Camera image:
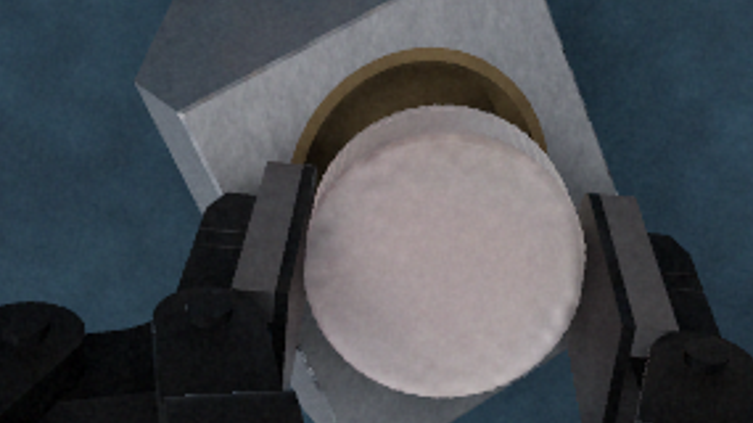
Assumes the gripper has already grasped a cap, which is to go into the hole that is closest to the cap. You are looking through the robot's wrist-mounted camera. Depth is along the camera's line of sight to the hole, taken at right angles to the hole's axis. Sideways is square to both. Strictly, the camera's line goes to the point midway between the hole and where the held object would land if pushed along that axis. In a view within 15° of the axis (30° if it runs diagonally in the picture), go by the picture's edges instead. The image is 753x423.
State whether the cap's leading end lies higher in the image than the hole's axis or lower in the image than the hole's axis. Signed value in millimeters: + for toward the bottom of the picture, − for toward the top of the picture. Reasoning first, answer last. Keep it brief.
Leading end at (441, 232), hole at (423, 190)
Gap along the axis ≈ 9.2 mm
Pushed straight in, it lands at (416, 217)
Its miss has a component of 27.1 px toward the bottom of the picture
Scale that way ≈ 6.49 px/mm
Offset = 27.1 / 6.49 = 4.2 mm
So: 4.2

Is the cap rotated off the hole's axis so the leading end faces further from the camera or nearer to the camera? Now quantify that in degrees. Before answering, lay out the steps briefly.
Leading end at (441, 232)
10 mm back along its center line: (443, 253)
If it were straight, that would be at (470, 249)
The difference has a component of 18.9 px nearer to the camera
At about 6.18 px/mm, that's 18.9 / 6.18 = 3.1 mm
Its tail end leans asin(3.1 / 10) = 18° that way, so its leading end points further from the camera
So: Further, 18°

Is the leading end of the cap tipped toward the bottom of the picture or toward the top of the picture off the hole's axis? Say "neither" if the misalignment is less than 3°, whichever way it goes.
Up

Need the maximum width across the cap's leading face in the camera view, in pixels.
261 px

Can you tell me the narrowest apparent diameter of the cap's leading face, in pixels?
248 px

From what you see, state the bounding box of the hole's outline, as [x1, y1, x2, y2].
[299, 60, 537, 314]

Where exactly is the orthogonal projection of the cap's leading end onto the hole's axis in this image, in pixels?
(448, 203)
